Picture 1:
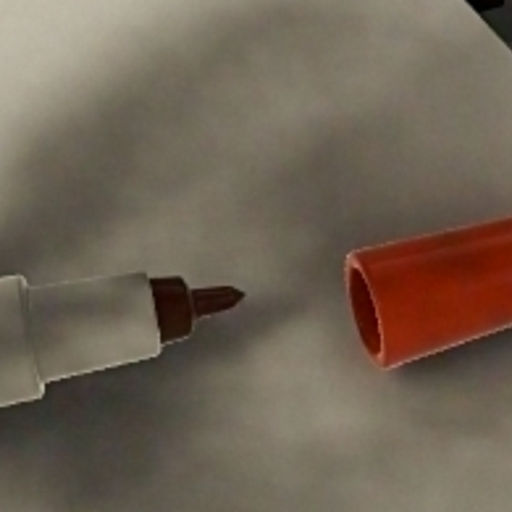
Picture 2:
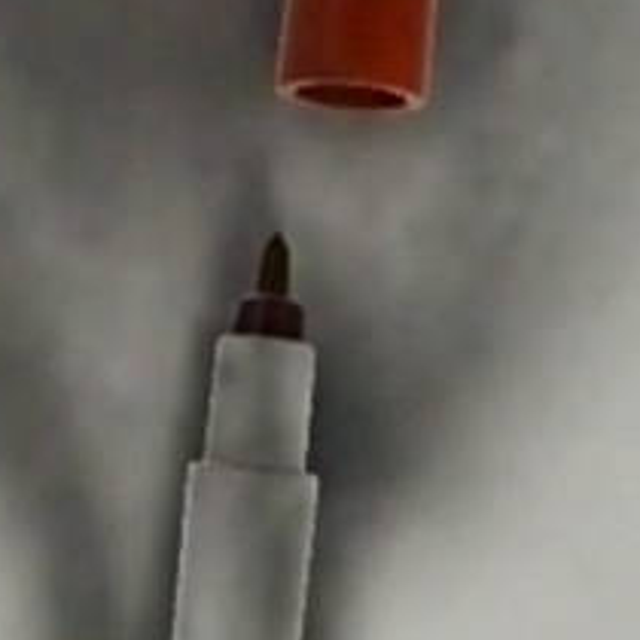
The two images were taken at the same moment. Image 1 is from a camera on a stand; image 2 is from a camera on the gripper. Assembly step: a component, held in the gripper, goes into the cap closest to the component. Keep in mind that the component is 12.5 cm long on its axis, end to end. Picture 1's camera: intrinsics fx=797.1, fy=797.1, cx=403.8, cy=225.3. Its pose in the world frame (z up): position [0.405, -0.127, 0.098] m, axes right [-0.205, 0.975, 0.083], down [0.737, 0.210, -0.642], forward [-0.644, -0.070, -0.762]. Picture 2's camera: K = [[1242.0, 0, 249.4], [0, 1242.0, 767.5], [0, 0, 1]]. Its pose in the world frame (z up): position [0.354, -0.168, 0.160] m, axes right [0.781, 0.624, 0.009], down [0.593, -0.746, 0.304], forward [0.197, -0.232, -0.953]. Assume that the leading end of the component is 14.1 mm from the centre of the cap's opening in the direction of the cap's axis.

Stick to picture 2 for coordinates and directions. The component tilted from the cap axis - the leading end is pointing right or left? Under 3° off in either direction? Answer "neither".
neither
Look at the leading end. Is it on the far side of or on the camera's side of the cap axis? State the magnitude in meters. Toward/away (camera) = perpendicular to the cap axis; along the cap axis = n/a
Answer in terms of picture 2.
Camera's side, 0.0018 m
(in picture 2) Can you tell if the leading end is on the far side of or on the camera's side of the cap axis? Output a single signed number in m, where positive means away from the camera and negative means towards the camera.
-0.0018
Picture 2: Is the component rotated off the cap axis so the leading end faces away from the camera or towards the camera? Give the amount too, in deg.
Away, 5°
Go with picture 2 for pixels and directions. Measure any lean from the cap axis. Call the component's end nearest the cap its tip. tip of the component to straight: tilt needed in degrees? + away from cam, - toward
-5°
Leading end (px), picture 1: (247, 293)
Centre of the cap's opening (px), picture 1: (364, 311)
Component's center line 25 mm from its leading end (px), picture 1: (43, 333)
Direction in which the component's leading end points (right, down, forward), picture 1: [0.92, -0.16, 0.36]
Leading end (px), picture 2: (278, 229)
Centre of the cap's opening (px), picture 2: (350, 97)
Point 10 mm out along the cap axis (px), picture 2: (340, 197)
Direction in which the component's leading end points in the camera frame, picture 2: [0.10, -0.97, -0.21]
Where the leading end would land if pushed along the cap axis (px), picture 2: (291, 88)
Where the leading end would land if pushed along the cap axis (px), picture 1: (348, 267)
